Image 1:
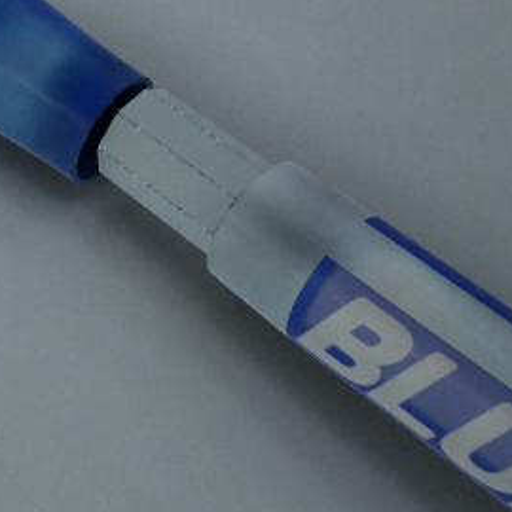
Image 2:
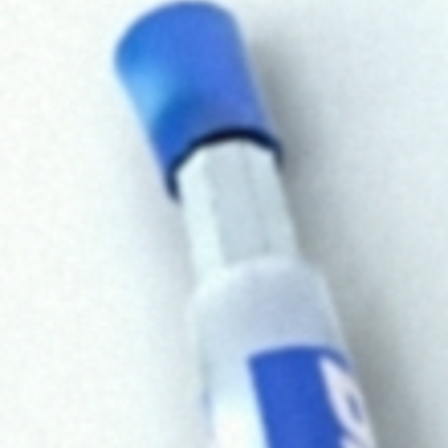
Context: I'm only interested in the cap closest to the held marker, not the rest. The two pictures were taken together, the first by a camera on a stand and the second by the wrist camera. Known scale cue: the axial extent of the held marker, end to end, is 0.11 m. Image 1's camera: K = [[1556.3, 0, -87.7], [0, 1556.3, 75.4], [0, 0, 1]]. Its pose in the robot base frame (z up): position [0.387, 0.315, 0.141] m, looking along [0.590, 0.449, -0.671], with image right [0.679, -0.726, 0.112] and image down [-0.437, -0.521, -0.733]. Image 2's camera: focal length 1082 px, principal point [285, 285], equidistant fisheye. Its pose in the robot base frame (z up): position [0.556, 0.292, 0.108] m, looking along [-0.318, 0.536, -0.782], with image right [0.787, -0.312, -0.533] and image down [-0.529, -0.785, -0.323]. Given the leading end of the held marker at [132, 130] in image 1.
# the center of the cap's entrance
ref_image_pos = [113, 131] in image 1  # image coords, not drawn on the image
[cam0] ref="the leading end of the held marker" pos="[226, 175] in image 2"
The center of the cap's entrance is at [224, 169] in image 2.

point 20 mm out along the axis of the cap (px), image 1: [246, 223]
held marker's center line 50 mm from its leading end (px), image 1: [483, 387]
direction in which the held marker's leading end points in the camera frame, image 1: [-0.66, -0.52, 0.53]
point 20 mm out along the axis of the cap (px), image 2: [272, 293]
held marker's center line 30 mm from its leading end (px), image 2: [275, 381]
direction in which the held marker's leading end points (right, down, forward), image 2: [-0.21, -0.81, 0.54]
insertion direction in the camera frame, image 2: [-0.31, -0.79, 0.53]
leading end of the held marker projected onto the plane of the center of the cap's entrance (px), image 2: [221, 162]
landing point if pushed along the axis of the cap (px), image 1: [118, 121]
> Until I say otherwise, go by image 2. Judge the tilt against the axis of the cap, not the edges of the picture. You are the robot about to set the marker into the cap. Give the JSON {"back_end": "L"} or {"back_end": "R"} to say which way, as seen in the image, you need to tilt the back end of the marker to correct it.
{"back_end": "R"}
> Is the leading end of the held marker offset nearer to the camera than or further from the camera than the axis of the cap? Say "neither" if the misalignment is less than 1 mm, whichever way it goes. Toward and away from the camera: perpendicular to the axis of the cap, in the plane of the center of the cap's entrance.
nearer
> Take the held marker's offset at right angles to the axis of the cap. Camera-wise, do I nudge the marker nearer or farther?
farther
